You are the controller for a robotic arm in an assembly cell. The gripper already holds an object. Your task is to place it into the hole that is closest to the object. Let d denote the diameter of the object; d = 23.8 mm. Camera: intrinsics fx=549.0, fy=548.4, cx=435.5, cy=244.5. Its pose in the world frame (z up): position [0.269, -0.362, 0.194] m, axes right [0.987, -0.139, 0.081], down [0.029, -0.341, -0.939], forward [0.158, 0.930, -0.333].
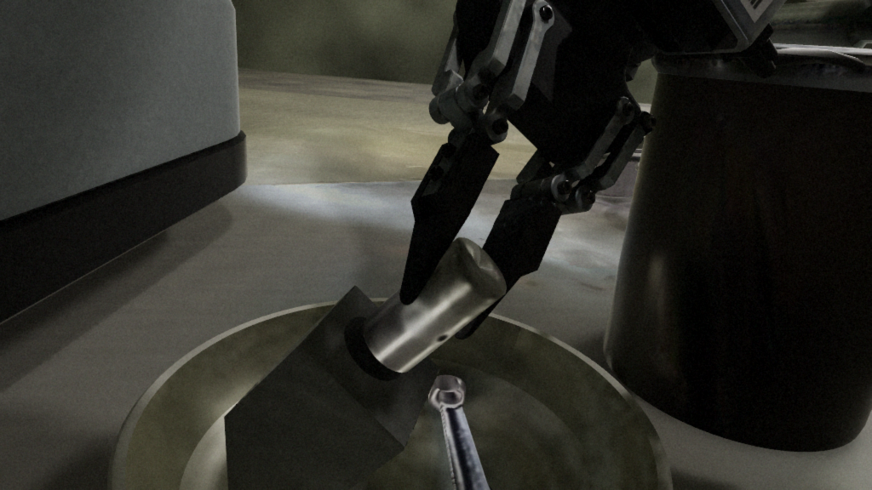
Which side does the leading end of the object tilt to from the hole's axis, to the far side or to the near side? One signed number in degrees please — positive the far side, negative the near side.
-5

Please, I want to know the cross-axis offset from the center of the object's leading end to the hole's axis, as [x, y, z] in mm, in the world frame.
[-2.6, -1.5, 1.4]

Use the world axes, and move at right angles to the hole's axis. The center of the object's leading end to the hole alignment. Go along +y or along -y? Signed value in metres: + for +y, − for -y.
-0.0015

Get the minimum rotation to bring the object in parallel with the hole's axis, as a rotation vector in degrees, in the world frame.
[3, -3, -3]

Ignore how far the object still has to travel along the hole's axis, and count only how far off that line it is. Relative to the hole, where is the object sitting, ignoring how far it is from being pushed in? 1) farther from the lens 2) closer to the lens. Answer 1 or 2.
1

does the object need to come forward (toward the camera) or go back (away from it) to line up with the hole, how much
forward, 2.6 mm

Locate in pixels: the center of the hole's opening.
(374,347)

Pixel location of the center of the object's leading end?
(386,344)

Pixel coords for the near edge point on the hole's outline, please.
(356,363)

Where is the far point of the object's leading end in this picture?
(399,333)

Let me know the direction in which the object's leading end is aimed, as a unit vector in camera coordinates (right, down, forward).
[-0.70, 0.63, 0.34]

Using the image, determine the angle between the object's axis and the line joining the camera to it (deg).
60 degrees

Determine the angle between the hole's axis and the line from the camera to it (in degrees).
54 degrees

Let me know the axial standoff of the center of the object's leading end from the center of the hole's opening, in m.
0.0029 m

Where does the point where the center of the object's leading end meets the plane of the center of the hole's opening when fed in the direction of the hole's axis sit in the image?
(381,349)

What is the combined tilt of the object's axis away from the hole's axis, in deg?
5 degrees
